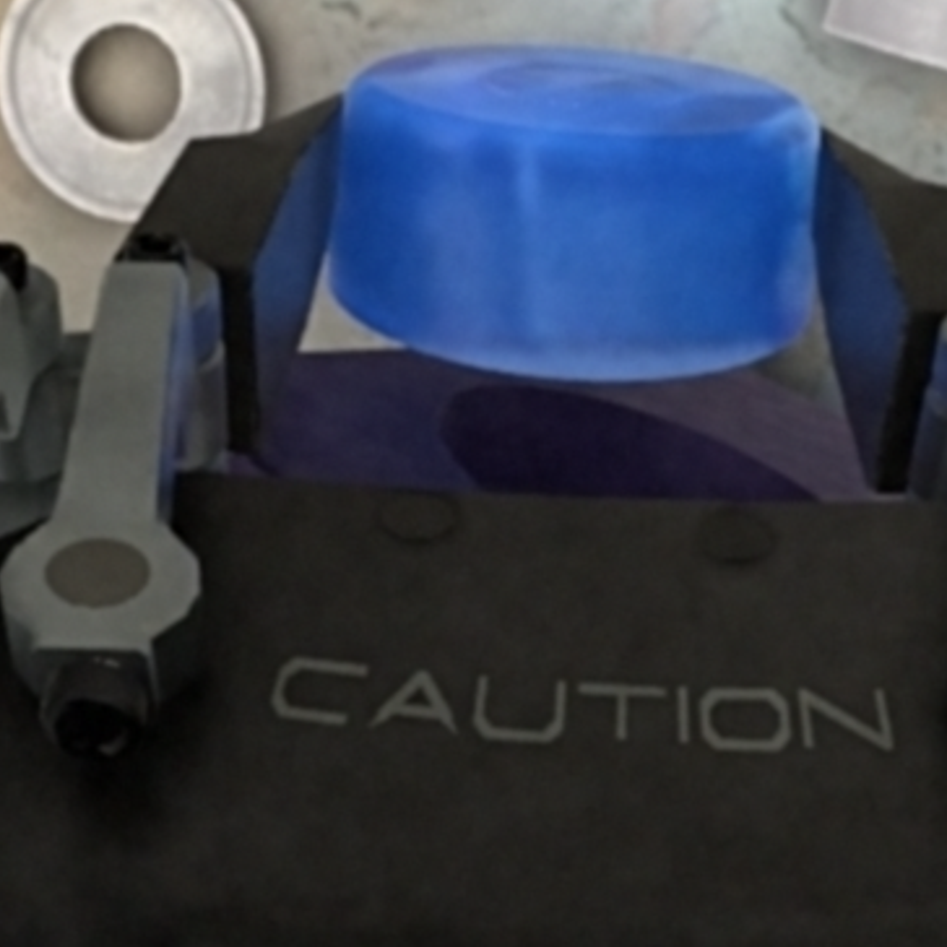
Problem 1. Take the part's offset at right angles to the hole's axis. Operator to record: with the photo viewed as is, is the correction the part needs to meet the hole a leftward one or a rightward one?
Rightward

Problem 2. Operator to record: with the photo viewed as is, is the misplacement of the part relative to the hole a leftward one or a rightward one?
Leftward

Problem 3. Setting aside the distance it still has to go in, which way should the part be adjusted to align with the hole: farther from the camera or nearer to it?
Farther

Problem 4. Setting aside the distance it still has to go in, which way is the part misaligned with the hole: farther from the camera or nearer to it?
Nearer

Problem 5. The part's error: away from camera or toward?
Toward the camera.

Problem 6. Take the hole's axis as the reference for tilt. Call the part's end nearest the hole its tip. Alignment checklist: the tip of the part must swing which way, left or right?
left

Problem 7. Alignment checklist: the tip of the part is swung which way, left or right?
right

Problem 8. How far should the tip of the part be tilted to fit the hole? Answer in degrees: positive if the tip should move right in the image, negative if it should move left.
-15°

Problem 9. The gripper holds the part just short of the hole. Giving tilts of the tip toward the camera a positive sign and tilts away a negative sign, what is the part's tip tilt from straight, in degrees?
-7°

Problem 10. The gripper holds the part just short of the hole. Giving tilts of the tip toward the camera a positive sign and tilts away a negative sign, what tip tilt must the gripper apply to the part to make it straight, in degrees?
+7°

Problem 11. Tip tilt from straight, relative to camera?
7° away from the camera.
